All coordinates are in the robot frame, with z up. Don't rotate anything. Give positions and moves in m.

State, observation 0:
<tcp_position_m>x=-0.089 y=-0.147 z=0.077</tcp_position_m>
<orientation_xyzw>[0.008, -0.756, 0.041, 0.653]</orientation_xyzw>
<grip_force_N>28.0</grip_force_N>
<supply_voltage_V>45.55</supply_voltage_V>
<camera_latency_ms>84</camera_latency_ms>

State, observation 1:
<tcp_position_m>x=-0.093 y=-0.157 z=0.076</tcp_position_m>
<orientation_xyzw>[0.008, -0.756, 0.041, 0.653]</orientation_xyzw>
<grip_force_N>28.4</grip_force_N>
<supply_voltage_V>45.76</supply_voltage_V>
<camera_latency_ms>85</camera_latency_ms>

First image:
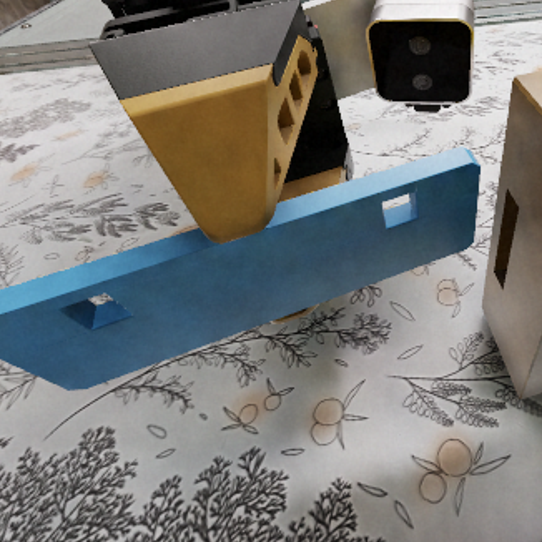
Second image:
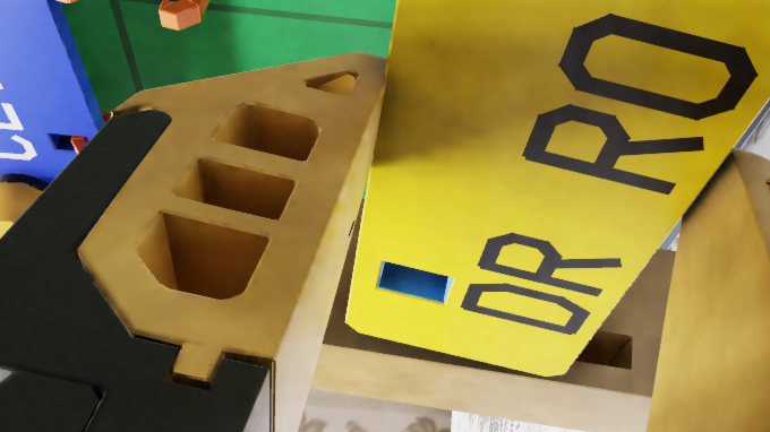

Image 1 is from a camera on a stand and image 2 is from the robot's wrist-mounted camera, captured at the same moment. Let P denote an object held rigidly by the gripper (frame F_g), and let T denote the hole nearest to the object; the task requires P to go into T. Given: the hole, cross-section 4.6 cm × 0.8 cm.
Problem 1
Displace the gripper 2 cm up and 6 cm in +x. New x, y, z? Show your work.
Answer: Now at x=-0.093 y=-0.157 z=0.076
Move by x=0.060 y=0.000 z=0.020
x: -0.093 + 0.060 = -0.033
y: -0.157 + 0.000 = -0.157
z: 0.076 + 0.020 = 0.096
Final answer: x=-0.033 y=-0.157 z=0.096
